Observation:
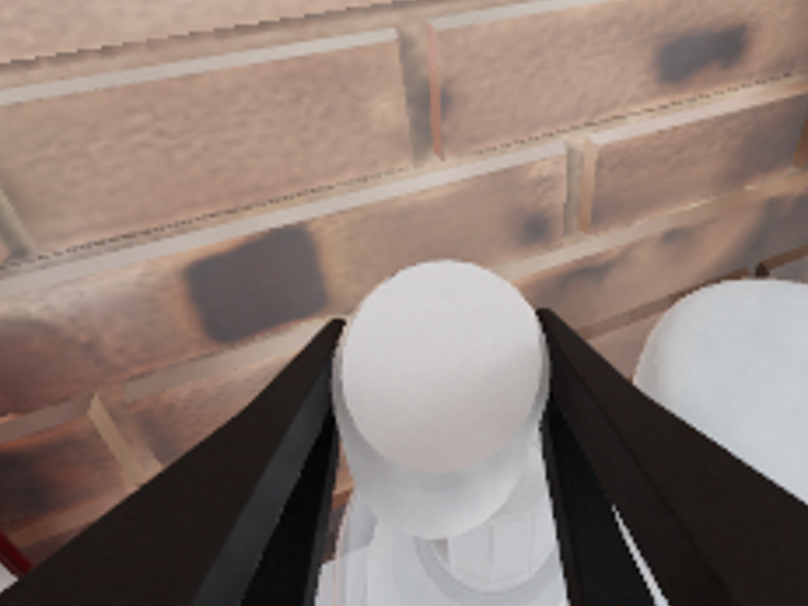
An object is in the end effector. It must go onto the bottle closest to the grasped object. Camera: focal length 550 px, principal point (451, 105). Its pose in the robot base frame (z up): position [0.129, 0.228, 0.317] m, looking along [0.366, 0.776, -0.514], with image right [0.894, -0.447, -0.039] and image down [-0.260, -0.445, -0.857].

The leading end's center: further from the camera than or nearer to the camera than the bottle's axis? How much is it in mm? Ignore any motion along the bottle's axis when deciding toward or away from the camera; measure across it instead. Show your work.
Leading end at (438, 419), bottle at (490, 434)
Gap along the axis ≈ 5.7 mm
Pushed straight on, it lands at (440, 435)
Its miss has a component of 1.7 px further from the camera
Scale that way ≈ 5.09 px/mm
Offset = 1.7 / 5.09 = 0.3 mm
=> Further, 0.3 mm
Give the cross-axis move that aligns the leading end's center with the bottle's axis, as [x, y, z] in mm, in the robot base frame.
[9.1, -4.6, 0.0]
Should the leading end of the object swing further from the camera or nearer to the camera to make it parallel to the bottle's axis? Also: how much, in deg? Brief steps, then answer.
Leading end at (438, 419)
20 mm back along its center line: (440, 377)
If it were straight, that would be at (433, 356)
The difference has a component of 20.6 px nearer to the camera
At about 5.25 px/mm, that's 20.6 / 5.25 = 3.9 mm
Its top leans asin(3.9 / 20) = 11° that way, so its leading end points further from the camera
=> Nearer, 11 deg
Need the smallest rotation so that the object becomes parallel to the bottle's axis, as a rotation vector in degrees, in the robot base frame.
[-12, 1, 0]
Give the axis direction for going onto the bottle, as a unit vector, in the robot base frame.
[0.00, 0.00, -1.00]
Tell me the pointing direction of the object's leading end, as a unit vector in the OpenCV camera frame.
[-0.03, 0.74, 0.67]
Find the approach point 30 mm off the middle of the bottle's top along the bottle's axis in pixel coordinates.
(489, 339)
